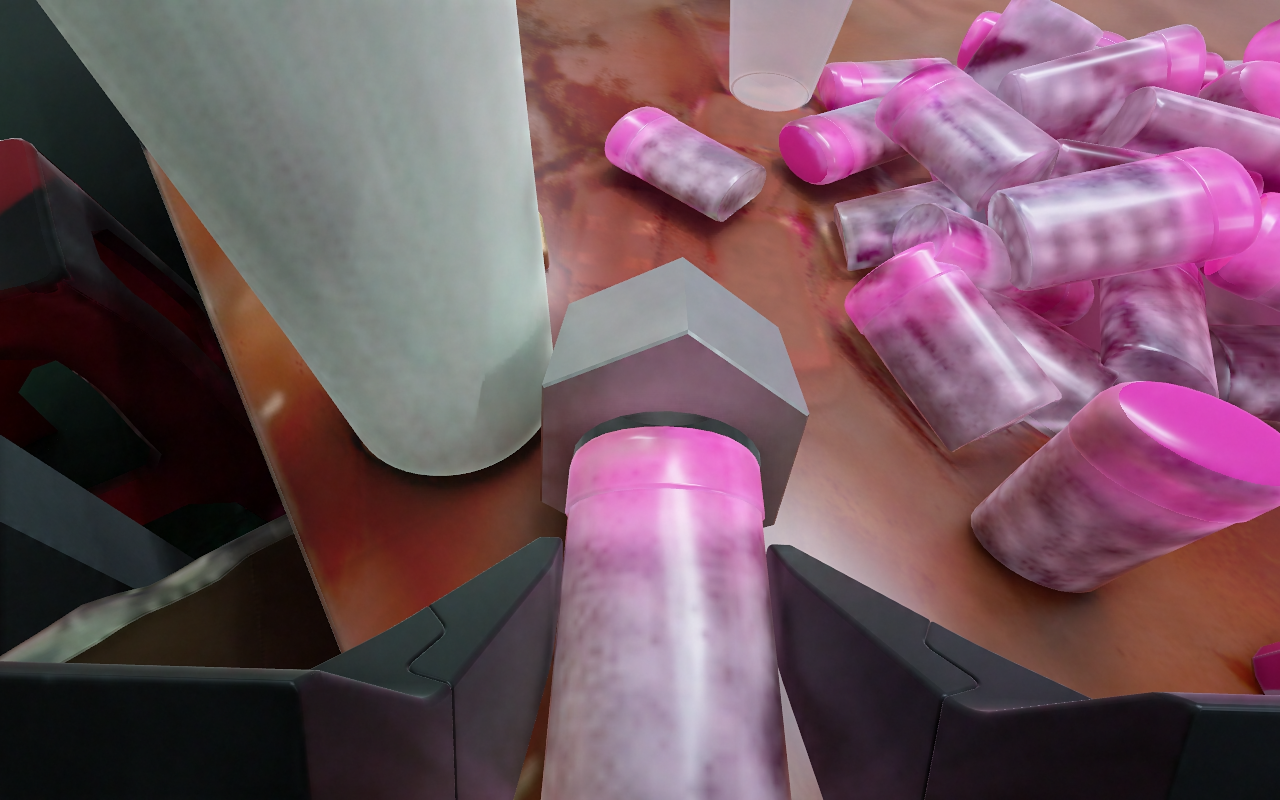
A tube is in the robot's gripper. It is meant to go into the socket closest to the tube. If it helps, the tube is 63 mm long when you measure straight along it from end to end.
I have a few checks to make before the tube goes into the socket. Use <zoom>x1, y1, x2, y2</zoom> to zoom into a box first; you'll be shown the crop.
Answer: <zoom>320, 30, 1090, 800</zoom>
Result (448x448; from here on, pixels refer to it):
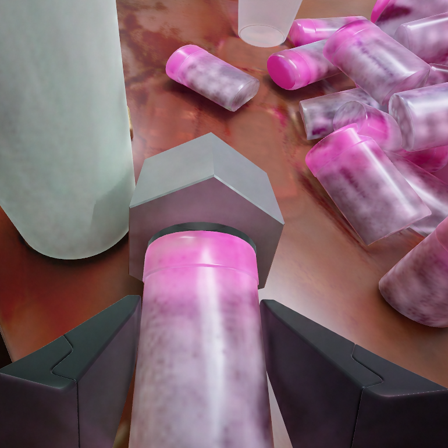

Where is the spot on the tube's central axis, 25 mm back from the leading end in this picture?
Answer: (200, 314)

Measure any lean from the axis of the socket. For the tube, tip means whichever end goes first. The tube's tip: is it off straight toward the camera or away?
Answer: Toward, by 20°.

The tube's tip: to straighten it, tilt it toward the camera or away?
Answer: Away, by 20°.

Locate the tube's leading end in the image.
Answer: (200, 244)

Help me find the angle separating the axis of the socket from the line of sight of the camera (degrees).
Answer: 39°

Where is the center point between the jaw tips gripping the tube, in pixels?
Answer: (197, 313)

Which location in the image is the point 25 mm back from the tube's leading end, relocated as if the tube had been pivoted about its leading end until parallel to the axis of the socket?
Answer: (200, 297)

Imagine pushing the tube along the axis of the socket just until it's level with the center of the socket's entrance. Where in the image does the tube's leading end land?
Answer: (200, 235)

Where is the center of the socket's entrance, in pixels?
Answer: (201, 251)

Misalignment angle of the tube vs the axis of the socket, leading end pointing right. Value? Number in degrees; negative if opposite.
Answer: 0

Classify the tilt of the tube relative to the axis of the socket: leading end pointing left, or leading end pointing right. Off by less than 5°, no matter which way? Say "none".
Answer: none

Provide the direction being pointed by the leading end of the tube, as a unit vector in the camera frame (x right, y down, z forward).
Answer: [0.02, -0.80, 0.59]

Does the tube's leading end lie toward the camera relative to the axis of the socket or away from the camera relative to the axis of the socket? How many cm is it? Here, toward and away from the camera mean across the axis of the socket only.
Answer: toward, 0.71 cm
